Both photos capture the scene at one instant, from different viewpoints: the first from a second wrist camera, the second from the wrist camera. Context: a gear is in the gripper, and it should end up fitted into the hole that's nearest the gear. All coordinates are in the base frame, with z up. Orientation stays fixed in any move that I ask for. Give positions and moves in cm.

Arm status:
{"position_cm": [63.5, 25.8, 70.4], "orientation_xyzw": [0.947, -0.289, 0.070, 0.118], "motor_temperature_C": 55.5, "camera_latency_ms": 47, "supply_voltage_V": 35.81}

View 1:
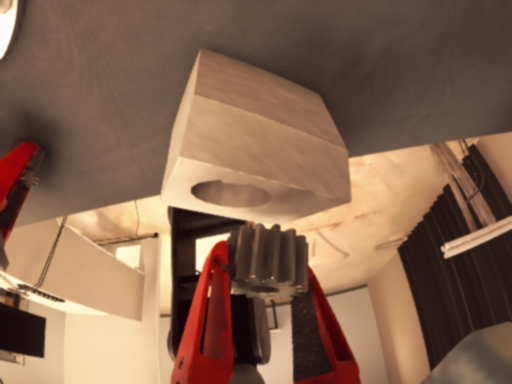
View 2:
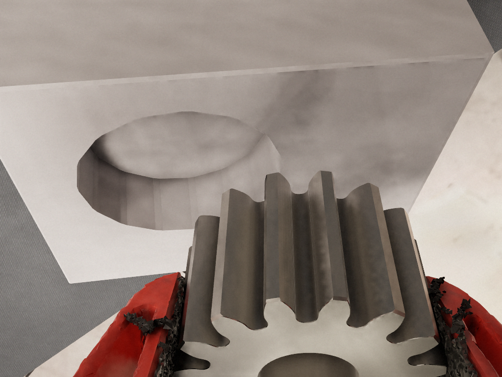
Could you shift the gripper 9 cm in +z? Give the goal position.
[63.5, 25.8, 79.4]
